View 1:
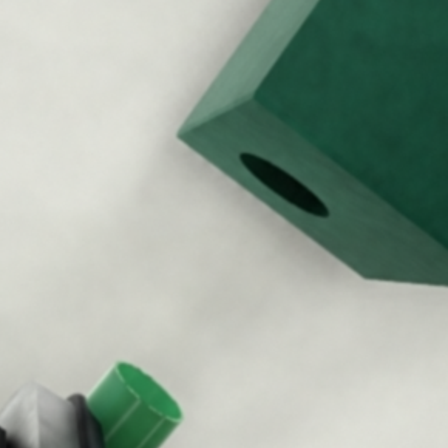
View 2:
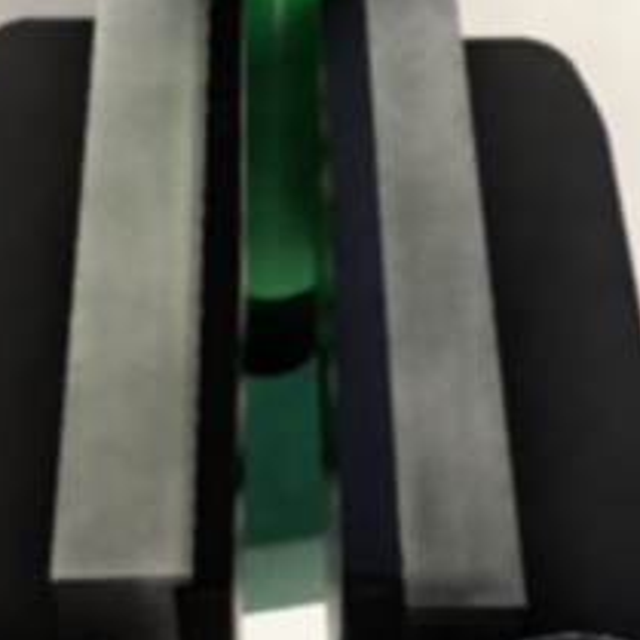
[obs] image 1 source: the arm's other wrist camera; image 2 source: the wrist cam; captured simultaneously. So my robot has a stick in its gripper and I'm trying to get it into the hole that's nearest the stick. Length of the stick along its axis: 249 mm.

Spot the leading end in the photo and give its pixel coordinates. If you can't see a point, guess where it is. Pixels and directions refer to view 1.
(149, 390)
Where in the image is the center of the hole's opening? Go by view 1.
(284, 185)
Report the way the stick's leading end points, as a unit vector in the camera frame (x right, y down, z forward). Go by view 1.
[0.64, -0.75, -0.14]
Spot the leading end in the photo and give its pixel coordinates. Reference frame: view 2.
(271, 244)
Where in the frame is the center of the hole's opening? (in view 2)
(263, 314)
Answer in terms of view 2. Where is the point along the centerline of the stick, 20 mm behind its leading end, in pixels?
(278, 20)
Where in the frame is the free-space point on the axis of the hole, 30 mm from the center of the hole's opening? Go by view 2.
(266, 164)
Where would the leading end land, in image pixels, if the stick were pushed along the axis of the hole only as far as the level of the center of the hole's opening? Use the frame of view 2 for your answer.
(267, 345)
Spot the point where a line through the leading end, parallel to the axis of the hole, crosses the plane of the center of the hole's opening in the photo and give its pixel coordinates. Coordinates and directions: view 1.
(292, 184)
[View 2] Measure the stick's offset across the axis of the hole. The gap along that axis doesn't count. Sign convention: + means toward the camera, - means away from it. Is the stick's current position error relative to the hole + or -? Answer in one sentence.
The error is +.
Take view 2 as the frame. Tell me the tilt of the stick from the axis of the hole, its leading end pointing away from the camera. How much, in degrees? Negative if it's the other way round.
-16
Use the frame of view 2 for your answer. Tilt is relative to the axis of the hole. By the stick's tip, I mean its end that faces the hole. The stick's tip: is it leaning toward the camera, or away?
toward
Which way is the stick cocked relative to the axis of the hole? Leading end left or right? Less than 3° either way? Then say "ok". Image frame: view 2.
ok
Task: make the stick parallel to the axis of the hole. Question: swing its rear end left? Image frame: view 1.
No
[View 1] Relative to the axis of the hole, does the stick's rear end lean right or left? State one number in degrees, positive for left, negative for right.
+6
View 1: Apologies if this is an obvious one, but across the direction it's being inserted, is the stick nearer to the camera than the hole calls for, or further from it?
nearer
